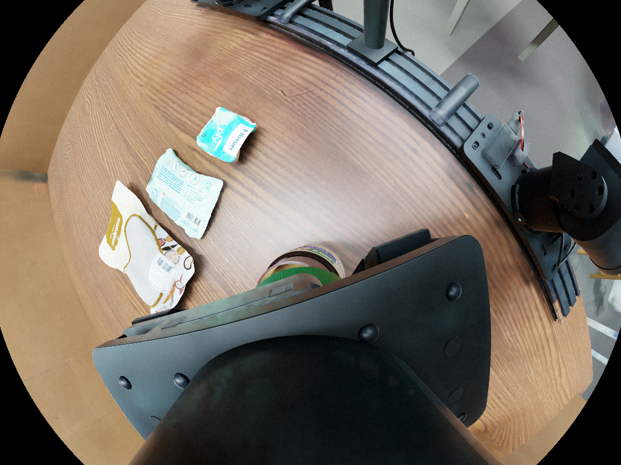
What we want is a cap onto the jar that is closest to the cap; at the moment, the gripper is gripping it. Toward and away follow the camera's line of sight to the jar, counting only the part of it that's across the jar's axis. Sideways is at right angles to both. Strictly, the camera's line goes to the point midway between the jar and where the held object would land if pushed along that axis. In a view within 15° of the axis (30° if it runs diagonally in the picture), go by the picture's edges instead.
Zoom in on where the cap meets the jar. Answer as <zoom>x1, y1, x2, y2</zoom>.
<zoom>150, 190, 390, 430</zoom>
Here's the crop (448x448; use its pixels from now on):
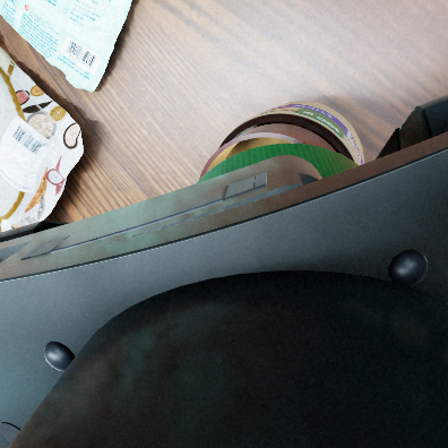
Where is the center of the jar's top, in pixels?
[269, 209]
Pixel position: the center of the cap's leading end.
[284, 239]
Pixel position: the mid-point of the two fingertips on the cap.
[280, 221]
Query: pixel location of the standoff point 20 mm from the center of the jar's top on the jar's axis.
[254, 230]
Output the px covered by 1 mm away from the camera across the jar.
2.4
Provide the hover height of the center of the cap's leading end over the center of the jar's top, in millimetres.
23.2
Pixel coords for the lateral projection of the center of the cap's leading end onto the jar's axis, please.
[251, 234]
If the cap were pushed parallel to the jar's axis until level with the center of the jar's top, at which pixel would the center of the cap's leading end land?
[297, 213]
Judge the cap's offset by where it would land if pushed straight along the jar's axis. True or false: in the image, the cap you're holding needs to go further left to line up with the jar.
True
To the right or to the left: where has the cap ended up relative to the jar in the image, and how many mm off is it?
To the right, 9.8 mm
